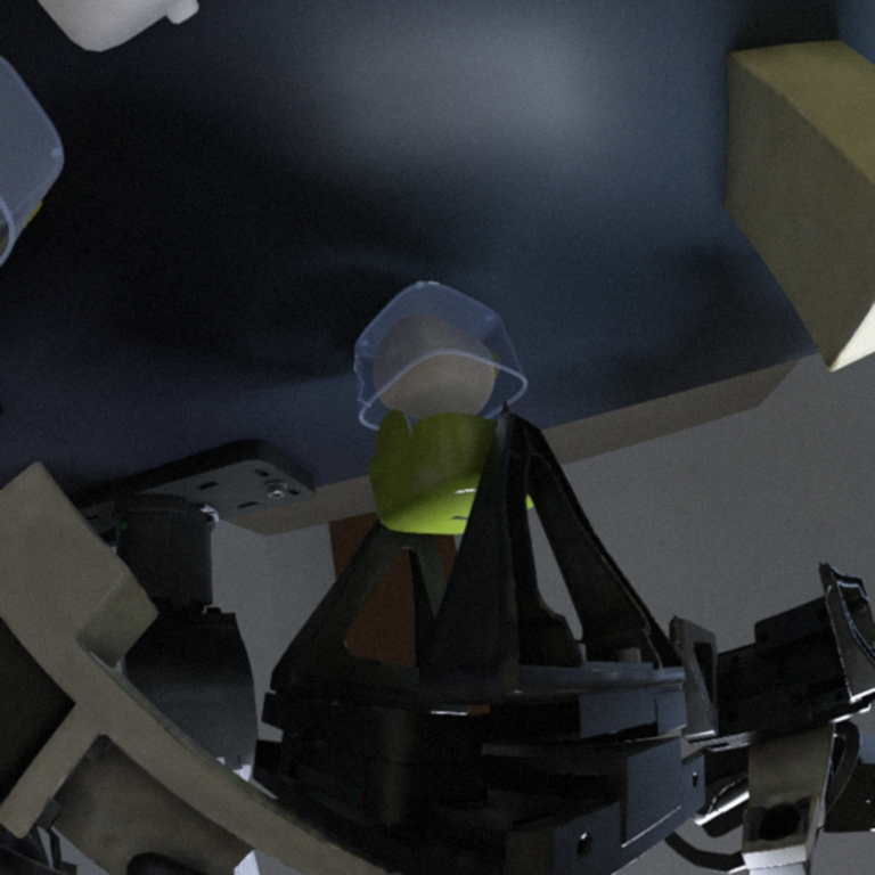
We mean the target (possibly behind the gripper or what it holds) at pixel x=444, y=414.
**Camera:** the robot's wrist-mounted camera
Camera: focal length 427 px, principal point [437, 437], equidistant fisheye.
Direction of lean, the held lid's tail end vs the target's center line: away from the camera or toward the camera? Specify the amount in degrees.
Toward, 2°

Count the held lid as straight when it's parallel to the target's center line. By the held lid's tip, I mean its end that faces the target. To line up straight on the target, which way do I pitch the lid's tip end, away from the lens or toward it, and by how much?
Toward the lens, 2°

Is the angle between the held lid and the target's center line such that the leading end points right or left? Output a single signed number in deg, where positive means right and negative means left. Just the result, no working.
+2

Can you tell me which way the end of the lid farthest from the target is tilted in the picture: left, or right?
Left

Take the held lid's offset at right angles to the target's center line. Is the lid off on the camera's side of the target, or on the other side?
the other side
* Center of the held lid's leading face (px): [447, 427]
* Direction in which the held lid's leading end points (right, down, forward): [-0.16, -0.88, 0.44]
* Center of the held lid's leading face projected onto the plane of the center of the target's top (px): [445, 419]
